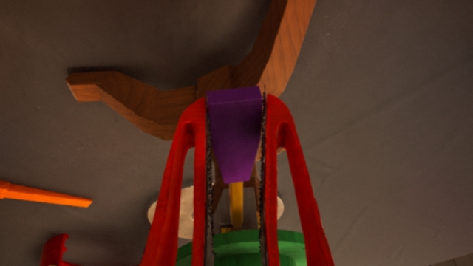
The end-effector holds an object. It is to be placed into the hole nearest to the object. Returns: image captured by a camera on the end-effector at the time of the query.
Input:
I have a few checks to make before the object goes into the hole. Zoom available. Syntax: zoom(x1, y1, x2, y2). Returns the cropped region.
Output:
zoom(180, 160, 280, 260)
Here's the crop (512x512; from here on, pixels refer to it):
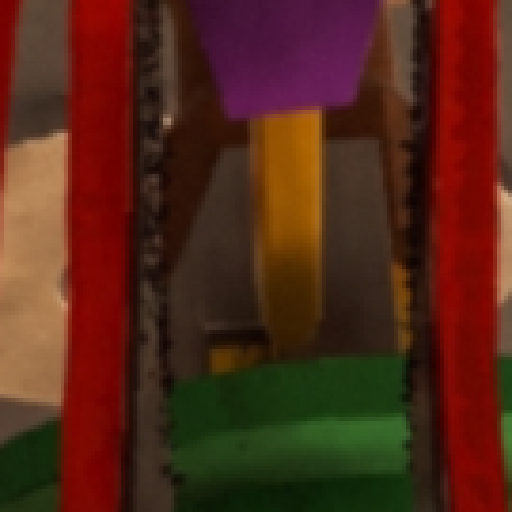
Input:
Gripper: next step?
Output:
Swing the object's rear end 8° towards the camera, pivoting on its leading end. Twist it 4° clockwise, as seen from its rear end. Shift the object 4 mm left and 2 mm towards the camera. Then push it straight in.
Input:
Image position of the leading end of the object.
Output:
[289, 324]
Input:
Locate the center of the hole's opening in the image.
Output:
[243, 358]
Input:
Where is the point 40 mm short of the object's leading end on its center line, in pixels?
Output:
[283, 29]
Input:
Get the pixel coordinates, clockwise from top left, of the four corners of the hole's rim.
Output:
[206, 328], [275, 323], [280, 390], [210, 395]
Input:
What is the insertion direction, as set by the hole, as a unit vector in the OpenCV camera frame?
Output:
[-0.01, 0.57, 0.82]
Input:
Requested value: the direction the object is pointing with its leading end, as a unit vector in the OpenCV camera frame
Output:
[0.01, 0.68, 0.74]
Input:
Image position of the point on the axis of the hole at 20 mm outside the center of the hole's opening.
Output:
[240, 260]
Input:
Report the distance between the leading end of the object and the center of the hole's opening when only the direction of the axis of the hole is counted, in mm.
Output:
2 mm
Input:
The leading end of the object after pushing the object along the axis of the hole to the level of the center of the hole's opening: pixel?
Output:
[289, 335]
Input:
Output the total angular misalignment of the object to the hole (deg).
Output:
8°
